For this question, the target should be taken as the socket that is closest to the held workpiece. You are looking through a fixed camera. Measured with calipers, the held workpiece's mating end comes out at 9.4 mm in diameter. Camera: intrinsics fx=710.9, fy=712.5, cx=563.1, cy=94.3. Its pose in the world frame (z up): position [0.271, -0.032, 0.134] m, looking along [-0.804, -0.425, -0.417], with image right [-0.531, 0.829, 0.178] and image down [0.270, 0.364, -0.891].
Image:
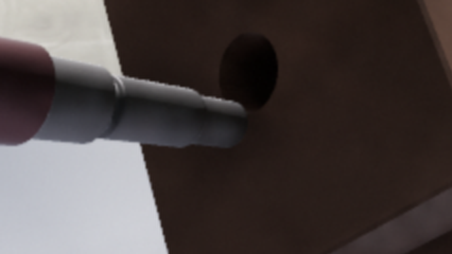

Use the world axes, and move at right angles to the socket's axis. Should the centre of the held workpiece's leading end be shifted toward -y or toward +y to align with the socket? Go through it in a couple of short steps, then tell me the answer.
Move toward the bottom of the picture ≈ -9.4 mm, along [0.35, 0.31, -0.88]
Move further from the camera ≈ 2.0 mm, along [0.11, -0.95, -0.29]
y: -9.4 × 0.31 + 2.0 × -0.95 = -4.8 mm
Final answer: -y
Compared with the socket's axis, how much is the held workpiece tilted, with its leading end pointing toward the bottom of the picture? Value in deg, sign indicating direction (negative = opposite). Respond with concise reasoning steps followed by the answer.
Leading end at (234, 125)
30 mm back along its center line: (49, 98)
If it were straight, that would be at (46, 116)
The difference has a component of 18.1 px toward the top of the picture
At about 7.47 px/mm, that's 18.1 / 7.47 = 2.4 mm
Its back end leans asin(2.4 / 30) = 5° that way, so its leading end points toward the bottom of the picture
Final answer: 5
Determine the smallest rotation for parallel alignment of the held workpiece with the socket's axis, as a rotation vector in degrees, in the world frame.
[0, 4, 1]
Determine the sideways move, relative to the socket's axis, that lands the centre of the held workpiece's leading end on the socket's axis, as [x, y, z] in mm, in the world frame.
[-3.1, -4.8, 7.7]
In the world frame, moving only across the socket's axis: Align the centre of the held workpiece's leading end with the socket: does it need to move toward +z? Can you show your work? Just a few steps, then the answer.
Move toward the bottom of the picture ≈ -9.4 mm, along [0.35, 0.31, -0.88]
Move further from the camera ≈ 2.0 mm, along [0.11, -0.95, -0.29]
z: -9.4 × -0.88 + 2.0 × -0.29 = 7.7 mm
Final answer: yes
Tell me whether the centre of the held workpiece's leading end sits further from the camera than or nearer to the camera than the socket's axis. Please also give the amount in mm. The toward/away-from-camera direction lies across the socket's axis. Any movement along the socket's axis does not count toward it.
2.0 mm nearer
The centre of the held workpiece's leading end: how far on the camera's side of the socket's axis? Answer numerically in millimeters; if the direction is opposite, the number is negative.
2.0
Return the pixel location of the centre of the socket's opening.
(247, 72)
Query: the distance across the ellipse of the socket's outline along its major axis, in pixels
83
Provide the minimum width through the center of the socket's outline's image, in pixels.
58
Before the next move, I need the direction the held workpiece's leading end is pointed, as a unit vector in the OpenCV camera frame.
[0.42, 0.16, 0.90]
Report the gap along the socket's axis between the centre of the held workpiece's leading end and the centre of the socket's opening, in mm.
3.2
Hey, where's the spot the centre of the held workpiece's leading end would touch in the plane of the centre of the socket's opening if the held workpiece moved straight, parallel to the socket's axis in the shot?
(249, 126)
